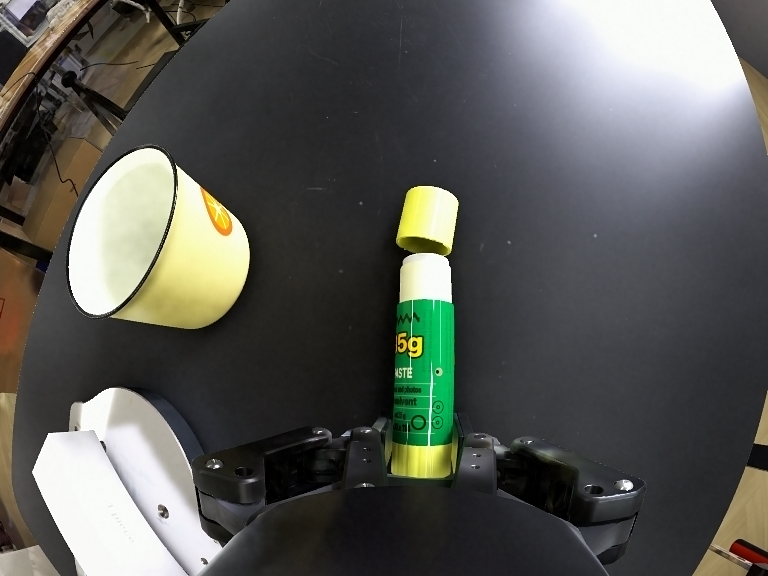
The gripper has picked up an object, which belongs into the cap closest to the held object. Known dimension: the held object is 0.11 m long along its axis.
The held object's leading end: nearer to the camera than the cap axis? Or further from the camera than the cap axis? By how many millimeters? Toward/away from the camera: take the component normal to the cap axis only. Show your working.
Leading end at (425, 261), cap at (423, 247)
Gap along the axis ≈ 6.7 mm
Pushed straight in, it lands at (427, 249)
Its miss has a component of 1.9 px further from the camera
Scale that way ≈ 0.59 px/mm
Offset = 1.9 / 0.59 = 3.2 mm
Answer: Further, 3.2 mm
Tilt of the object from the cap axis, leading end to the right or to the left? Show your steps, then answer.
Leading end at (425, 261)
50 mm back along its center line: (424, 354)
If it were straight, that would be at (406, 353)
The difference has a component of 17.6 px to the right
At about 1.96 px/mm, that's 17.6 / 1.96 = 9.0 mm
Its back end leans asin(9.0 / 50) = 10° that way, so its leading end points to the left
Answer: Left
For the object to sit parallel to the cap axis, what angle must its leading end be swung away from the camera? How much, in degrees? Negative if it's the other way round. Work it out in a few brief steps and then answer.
If it were straight, the object would be seen about 73° from end-on
It's seen about 68° from end-on
Its back end leans 73 - 68 = 5° nearer to the camera, so its leading end points further from the camera
Answer: -5
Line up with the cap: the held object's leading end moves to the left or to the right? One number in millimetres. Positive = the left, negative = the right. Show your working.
Leading end at (425, 261), cap at (423, 247)
Gap along the axis ≈ 6.7 mm
Pushed straight in, it lands at (427, 249)
Its miss has a component of 5.0 px to the right
Scale that way ≈ 1.84 px/mm
Offset = 5.0 / 1.84 = 2.7 mm
Answer: 2.7
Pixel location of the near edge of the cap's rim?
(424, 238)
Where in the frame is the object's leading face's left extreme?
(402, 260)
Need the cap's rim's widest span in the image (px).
51 px
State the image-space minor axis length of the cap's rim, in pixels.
16 px
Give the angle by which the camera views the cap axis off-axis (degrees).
71°
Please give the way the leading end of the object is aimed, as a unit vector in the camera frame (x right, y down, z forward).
[0.04, -0.95, 0.30]
